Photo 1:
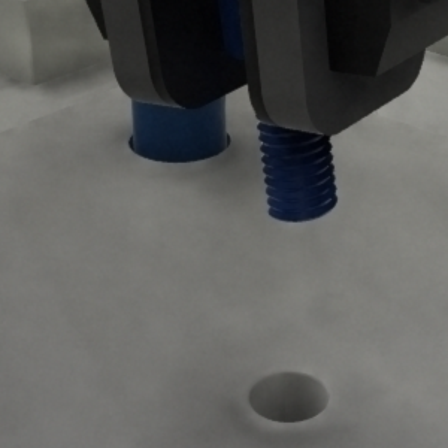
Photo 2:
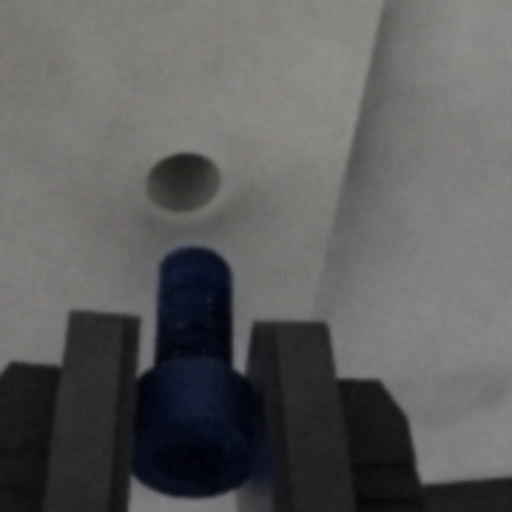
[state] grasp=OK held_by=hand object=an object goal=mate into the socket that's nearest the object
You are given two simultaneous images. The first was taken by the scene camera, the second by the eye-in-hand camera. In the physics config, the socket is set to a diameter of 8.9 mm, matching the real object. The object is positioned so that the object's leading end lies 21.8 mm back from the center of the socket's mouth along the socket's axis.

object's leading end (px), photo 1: (303, 208)
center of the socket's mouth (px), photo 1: (289, 394)
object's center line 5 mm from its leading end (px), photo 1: (298, 166)
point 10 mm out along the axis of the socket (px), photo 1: (290, 322)
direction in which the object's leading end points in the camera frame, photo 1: [0.08, 0.93, 0.37]
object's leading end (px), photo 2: (195, 271)
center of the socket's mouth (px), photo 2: (183, 184)
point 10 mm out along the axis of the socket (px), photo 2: (194, 235)
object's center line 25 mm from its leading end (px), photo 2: (191, 448)
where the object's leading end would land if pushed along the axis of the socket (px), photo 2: (172, 153)
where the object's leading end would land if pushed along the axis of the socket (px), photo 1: (300, 368)

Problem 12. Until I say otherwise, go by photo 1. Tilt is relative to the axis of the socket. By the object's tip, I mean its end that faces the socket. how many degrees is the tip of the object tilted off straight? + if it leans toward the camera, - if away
+4.7°

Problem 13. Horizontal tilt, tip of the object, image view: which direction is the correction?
Left

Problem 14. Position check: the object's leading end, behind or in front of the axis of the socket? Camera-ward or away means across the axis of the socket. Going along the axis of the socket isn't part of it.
behind

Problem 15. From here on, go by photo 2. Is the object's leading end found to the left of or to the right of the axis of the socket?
left

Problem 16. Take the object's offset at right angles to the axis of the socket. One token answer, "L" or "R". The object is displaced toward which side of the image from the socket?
L
